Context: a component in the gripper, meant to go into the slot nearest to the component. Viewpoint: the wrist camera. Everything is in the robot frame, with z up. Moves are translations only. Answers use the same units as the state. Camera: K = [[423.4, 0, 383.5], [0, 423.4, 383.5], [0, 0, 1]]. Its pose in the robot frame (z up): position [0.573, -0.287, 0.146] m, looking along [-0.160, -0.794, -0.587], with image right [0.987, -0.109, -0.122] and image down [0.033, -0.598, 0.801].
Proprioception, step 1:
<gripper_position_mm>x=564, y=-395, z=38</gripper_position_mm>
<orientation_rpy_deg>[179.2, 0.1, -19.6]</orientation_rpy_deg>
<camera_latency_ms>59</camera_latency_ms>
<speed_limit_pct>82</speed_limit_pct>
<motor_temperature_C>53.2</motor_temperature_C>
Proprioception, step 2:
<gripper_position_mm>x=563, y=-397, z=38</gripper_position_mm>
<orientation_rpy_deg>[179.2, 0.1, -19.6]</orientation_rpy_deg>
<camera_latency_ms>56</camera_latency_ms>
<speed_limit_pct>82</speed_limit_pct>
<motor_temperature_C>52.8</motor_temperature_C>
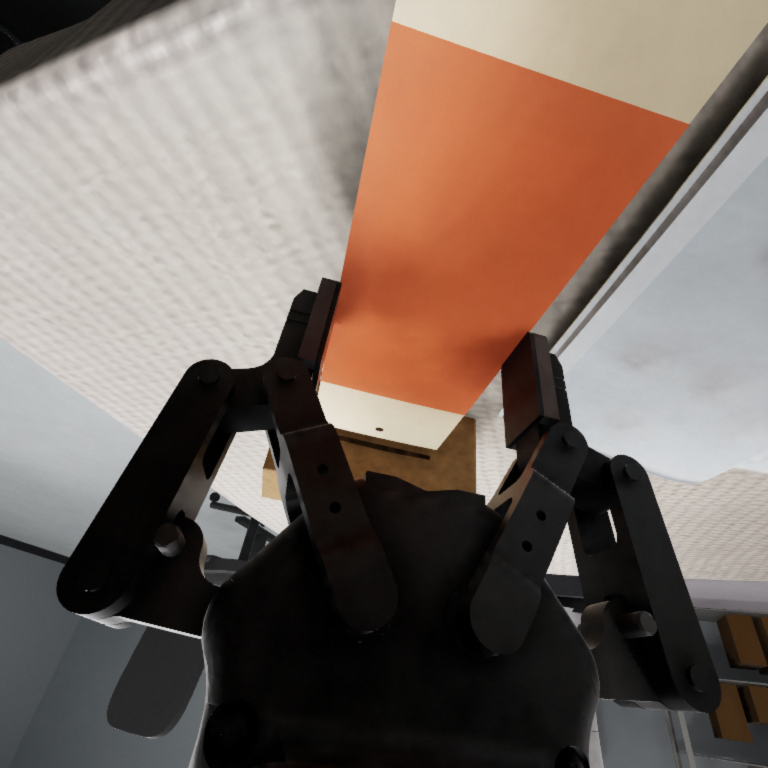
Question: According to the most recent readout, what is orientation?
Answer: [179.2, 0.1, -19.6]
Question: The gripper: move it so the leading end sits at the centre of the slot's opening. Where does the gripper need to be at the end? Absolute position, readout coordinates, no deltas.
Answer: x=558, y=-412, z=35
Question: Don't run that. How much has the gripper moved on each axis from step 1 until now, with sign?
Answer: x=-1, y=-2, z=0
